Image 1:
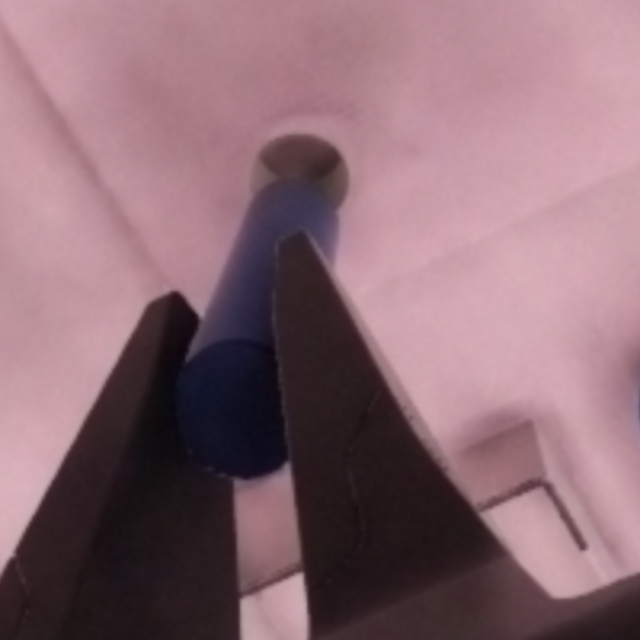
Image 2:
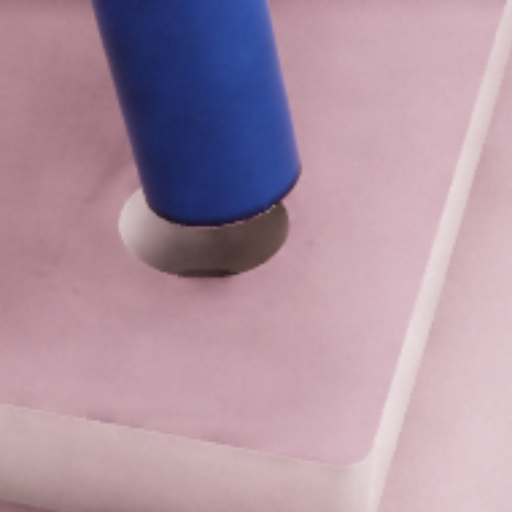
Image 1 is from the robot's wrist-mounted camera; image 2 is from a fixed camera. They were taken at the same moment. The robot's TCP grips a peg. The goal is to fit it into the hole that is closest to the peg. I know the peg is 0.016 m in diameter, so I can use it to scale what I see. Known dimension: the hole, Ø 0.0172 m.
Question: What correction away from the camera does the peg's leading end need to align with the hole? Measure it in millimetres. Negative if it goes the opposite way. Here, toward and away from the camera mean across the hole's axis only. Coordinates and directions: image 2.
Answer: 3.2

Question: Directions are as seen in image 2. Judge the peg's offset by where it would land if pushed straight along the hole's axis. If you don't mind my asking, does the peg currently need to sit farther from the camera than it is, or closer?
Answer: farther

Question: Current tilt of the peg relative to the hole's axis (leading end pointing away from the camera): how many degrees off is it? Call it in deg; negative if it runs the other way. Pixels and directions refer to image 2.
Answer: -3.6

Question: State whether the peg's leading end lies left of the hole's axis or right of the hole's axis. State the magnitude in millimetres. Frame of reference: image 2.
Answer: Right, 2.0 mm

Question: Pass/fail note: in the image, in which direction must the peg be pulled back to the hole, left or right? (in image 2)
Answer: Left
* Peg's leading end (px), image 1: (292, 226)
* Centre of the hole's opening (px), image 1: (299, 180)
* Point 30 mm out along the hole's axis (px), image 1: (294, 296)
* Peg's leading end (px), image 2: (223, 181)
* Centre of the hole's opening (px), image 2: (204, 222)
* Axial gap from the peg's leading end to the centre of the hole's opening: 7.7 mm
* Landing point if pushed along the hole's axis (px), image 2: (223, 242)
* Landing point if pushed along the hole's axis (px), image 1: (293, 199)
